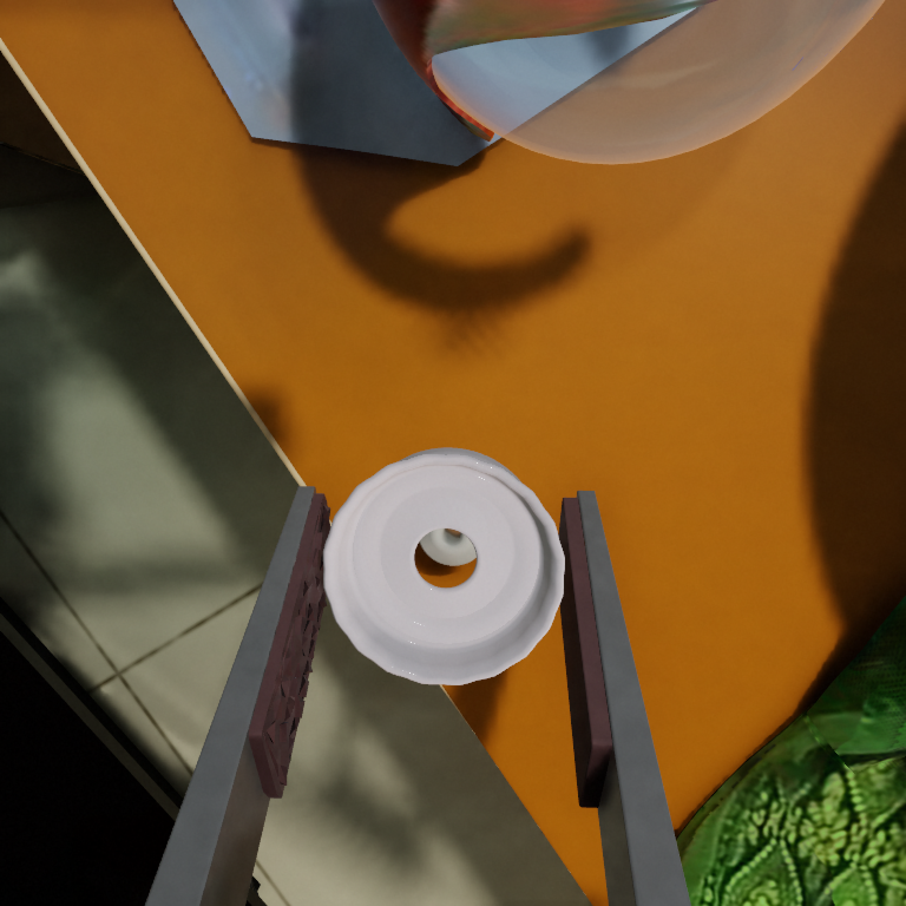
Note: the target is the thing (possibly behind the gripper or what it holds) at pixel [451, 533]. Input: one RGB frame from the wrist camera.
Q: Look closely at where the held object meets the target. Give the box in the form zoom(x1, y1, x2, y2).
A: zoom(330, 420, 600, 690)
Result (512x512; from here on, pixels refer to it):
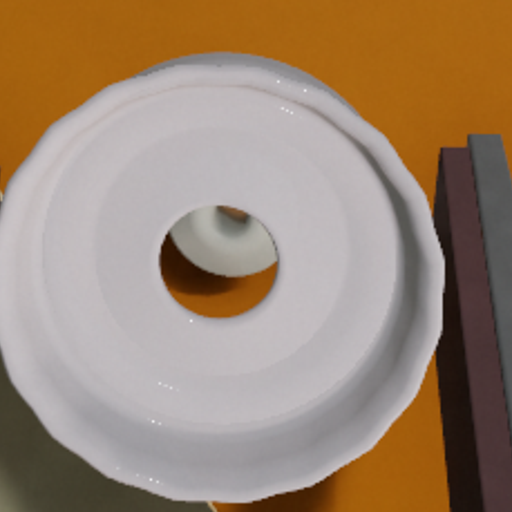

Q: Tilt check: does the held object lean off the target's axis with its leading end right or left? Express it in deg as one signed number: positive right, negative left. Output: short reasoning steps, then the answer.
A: Leading end at (223, 224)
20 mm back along its center line: (214, 281)
If it were straight, that would be at (201, 283)
The difference has a component of 11.8 px right
At about 9.59 px/mm, that's 11.8 / 9.59 = 1.2 mm
Its back end leans asin(1.2 / 20) = 3° that way, so its leading end points left
Answer: -3

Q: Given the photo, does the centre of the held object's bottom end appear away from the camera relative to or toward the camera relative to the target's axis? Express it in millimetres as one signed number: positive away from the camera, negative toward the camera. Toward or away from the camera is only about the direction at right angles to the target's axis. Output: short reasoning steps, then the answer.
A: Leading end at (223, 224), target at (229, 215)
Gap along the axis ≈ 10.9 mm
Pushed straight on, it lands at (234, 198)
Its miss has a component of 17.1 px toward the camera
Scale that way ≈ 7.58 px/mm
Offset = 17.1 / 7.58 = 2.3 mm
Answer: -2.3

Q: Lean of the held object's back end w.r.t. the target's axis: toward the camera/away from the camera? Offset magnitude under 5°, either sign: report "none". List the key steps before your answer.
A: Leading end at (223, 224)
20 mm back along its center line: (214, 281)
If it were straight, that would be at (201, 283)
The difference has a component of 6.3 px toward the camera
At about 9.03 px/mm, that's 6.3 / 9.03 = 0.7 mm
Its back end leans asin(0.7 / 20) = 2° that way, so its leading end points away from the camera
Answer: none
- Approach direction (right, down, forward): [0.11, -0.19, 0.97]
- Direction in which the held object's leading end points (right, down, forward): [0.04, -0.18, 0.98]
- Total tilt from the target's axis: 4°
